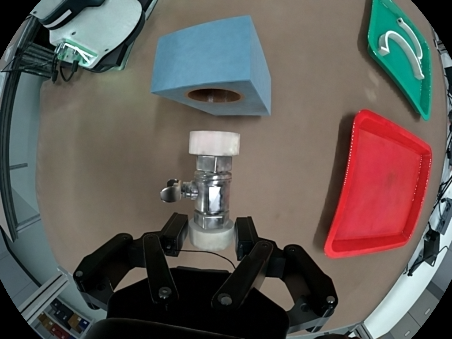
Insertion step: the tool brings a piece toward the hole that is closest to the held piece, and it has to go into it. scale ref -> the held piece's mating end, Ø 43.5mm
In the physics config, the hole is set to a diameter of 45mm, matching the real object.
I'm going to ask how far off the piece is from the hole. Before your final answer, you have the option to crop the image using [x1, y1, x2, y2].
[50, 50, 280, 280]
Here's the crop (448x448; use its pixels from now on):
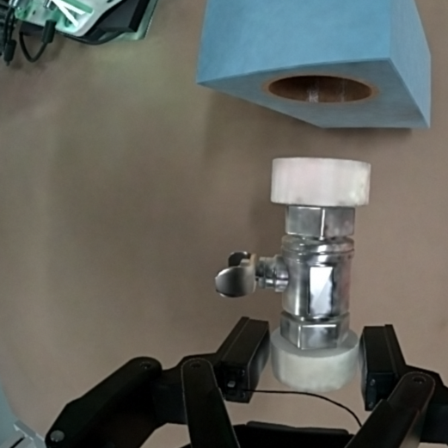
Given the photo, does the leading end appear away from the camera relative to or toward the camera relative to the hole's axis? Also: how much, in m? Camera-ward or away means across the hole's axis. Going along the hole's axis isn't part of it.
Away, 0.006 m
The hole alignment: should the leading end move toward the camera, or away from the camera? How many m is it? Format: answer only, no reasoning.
Toward, 0.006 m
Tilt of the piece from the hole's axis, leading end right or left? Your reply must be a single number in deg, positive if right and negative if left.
1
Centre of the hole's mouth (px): (320, 90)
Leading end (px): (321, 161)
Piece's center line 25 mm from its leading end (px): (319, 217)
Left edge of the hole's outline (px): (268, 89)
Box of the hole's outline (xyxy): [267, 75, 372, 102]
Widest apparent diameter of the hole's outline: 105 px
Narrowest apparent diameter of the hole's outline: 27 px
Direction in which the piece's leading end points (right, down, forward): [0.05, -0.99, -0.14]
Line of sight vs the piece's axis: 86°
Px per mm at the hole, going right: 2.3
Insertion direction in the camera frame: [0.04, -0.99, -0.16]
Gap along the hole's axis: 0.031 m
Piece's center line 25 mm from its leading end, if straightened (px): (319, 217)
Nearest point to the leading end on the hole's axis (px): (316, 160)
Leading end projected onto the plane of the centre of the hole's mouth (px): (324, 94)
